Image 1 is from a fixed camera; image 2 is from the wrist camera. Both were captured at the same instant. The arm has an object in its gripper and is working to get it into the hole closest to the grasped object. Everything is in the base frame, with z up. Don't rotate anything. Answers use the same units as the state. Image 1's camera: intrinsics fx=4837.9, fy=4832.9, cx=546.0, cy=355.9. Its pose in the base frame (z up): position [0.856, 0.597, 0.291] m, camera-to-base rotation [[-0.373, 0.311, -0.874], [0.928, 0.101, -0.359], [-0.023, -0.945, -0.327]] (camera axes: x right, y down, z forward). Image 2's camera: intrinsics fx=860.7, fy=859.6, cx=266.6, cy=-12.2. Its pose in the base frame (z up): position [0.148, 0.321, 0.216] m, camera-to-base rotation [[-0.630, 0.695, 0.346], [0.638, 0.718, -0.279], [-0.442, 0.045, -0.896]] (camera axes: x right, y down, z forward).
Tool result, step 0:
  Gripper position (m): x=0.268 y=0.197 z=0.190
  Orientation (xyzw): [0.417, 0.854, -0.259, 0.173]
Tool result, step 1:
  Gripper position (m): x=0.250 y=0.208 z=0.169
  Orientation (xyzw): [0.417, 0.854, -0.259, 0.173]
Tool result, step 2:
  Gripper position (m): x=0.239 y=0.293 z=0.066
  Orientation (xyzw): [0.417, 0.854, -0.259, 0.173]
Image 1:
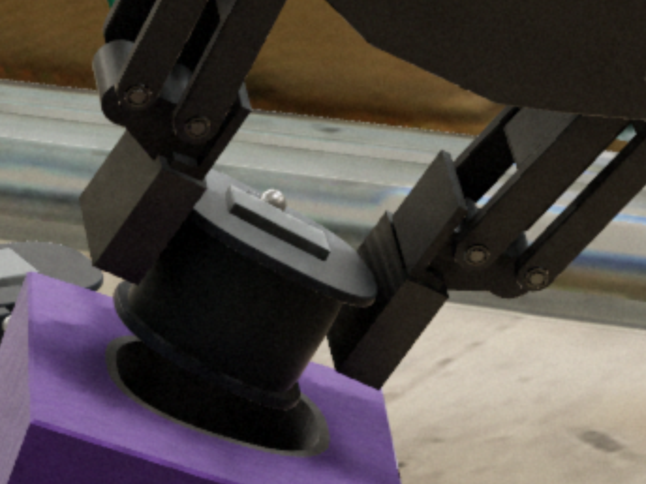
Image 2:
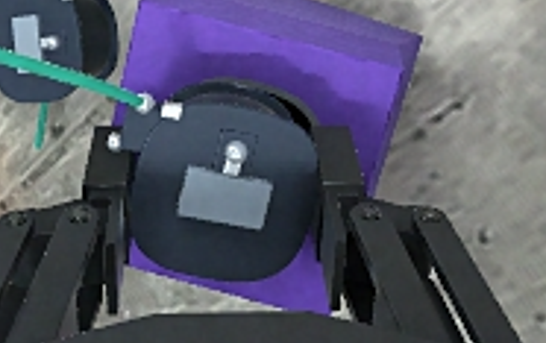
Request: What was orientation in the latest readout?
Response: [0.417, 0.854, -0.259, 0.173]

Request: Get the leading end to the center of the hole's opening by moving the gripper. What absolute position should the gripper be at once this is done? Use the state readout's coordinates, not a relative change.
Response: x=0.240 y=0.295 z=0.059

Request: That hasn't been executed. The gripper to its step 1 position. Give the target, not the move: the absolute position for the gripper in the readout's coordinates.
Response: x=0.250 y=0.208 z=0.169
